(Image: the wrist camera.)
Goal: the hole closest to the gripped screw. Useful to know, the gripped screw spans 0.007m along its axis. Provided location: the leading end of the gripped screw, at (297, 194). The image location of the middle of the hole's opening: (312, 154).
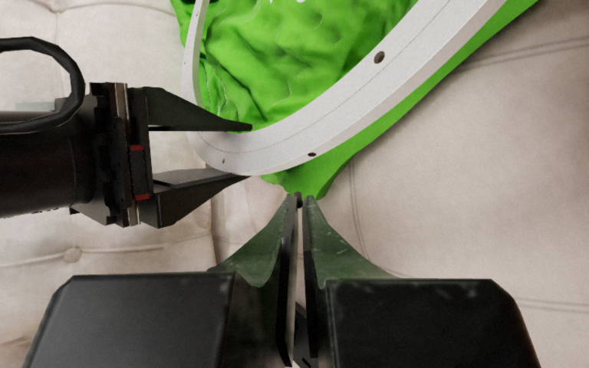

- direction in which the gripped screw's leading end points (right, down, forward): [-0.04, -0.67, 0.74]
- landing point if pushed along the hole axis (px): (296, 152)
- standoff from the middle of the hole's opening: 23 mm
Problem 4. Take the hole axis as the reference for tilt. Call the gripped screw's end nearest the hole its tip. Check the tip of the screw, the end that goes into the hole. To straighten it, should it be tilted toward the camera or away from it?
Toward the camera
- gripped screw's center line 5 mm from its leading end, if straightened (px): (297, 204)
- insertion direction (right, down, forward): [-0.01, -0.93, 0.37]
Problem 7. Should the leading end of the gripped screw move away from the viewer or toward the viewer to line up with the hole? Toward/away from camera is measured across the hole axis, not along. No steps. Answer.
away
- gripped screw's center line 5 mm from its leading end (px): (298, 202)
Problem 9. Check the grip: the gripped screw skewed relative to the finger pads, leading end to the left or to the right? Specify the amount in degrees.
left, 3°
